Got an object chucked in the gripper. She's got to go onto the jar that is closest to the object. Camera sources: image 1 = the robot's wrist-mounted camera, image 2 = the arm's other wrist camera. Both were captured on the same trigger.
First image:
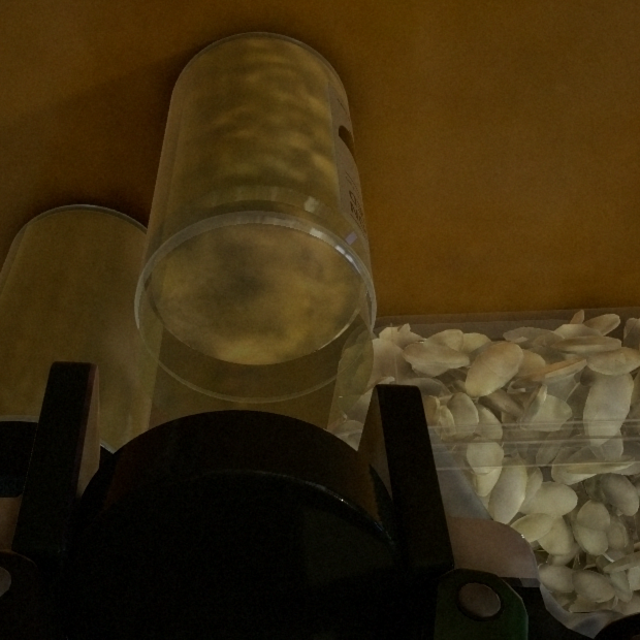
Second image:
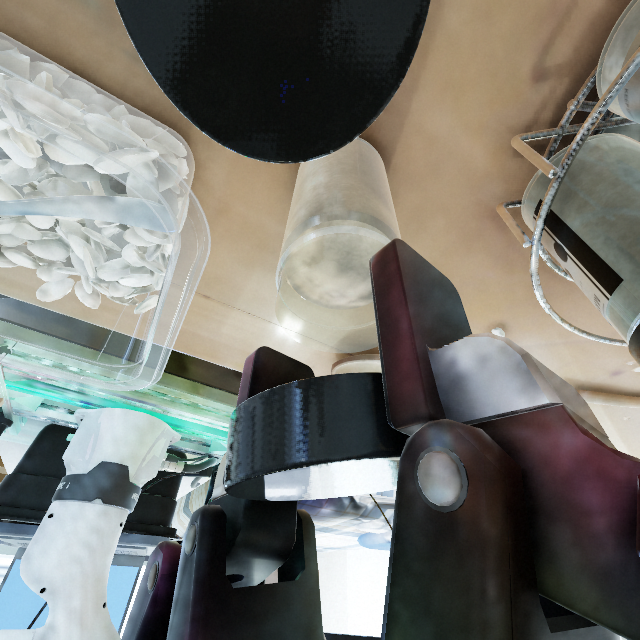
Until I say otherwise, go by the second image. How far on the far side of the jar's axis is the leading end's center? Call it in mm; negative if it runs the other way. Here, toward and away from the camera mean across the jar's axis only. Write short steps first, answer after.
The second image: leading end at x=337, y=418, jar at x=341, y=314
The first image: leading end at x=237, y=541, jar at x=255, y=362
Let g be the gap along the axis, d the offset away from the second image's camera, and s the offset to the right in the second image
s ≈ -1.1 mm
In the second image it looks 22.1 mm out along the axis: 0.73 g + 0.69 d + 0.01 s = 22.1
In the first image it looks 24.5 mm out along the axis: 0.68 g - 0.46 d - 0.57 s = 24.5
Solving: g = 33.1 mm, d = -3.0 mm
So: -3.0
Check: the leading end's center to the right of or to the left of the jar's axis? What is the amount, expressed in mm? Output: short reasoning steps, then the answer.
Leading end at x=337, y=418, jar at x=341, y=314
Gap along the axis ≈ 33.3 mm
Pushed straight on, it lands at x=337, y=307
Its miss has a component of 3.8 px left
Scale that way ≈ 3.46 px/mm
Offset = 3.8 / 3.46 = 1.1 mm
So: Left, 1.1 mm
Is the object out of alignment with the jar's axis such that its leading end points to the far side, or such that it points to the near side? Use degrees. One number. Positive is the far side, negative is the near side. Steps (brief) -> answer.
If it were straight, the object would be seen about 66° from end-on
It's seen about 73° from end-on
Its rear end leans 73 - 66 = 7° to the far side, so its leading end points to the near side
So: -7
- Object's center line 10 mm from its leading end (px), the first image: x=235, y=595
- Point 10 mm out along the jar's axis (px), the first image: x=253, y=406
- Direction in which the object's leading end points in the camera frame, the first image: [-0.05, -0.43, 0.90]
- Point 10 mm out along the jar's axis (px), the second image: x=341, y=341
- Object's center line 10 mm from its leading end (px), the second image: x=343, y=469
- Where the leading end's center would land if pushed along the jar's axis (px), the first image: x=244, y=375
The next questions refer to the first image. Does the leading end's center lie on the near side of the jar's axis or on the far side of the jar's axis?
Far side
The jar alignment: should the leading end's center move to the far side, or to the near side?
Near side
